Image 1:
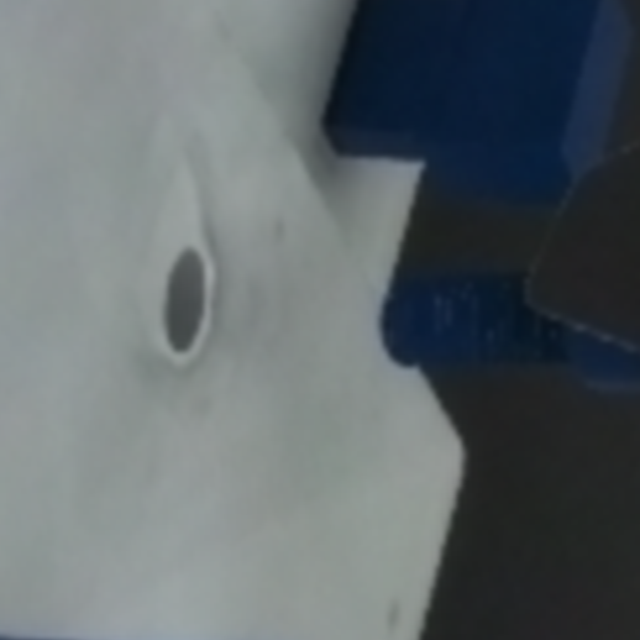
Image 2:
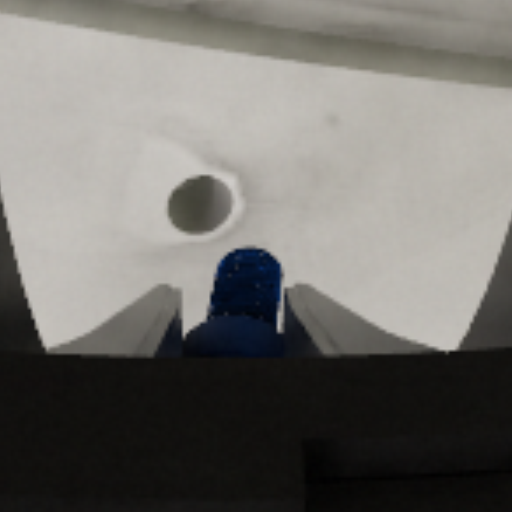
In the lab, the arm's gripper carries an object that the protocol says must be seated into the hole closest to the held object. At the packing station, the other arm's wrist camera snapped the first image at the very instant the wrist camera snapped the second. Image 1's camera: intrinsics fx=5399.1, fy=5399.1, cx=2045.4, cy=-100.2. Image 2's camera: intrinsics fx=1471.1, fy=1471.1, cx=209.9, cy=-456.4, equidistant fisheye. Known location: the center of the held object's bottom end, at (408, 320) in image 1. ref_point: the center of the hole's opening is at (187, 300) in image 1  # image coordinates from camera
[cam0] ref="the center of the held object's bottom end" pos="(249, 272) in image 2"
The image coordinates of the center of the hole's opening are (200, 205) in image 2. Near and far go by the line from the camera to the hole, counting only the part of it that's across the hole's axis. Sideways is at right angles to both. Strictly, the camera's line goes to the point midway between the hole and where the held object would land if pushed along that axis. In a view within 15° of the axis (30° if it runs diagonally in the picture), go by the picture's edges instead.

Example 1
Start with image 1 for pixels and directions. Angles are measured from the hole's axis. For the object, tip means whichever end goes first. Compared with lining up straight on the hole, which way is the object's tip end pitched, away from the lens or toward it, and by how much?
Away from the lens, 18.3°
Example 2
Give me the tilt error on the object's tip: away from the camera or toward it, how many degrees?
Away from the camera, 18.3°
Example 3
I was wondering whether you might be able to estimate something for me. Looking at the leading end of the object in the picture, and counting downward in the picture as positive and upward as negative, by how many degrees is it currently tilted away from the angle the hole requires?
+4.6°
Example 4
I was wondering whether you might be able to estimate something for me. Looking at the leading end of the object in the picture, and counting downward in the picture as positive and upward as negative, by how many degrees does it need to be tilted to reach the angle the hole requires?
-4.6°
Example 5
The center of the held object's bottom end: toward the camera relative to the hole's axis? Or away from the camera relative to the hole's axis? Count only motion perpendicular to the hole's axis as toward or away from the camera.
away
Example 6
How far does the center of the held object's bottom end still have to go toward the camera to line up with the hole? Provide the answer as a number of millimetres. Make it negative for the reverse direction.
1.8
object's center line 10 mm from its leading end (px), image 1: (504, 318)
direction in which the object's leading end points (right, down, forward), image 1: [-0.94, 0.05, 0.35]
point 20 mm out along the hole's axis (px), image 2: (237, 279)
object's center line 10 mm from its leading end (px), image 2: (243, 313)
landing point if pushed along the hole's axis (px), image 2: (214, 203)
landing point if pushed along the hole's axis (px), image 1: (194, 304)
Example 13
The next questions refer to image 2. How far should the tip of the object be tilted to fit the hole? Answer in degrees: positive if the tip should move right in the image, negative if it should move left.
-17.0°
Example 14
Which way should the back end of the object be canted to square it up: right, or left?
It should be canted right.
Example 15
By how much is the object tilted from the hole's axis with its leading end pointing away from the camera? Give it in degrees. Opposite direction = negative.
8.3
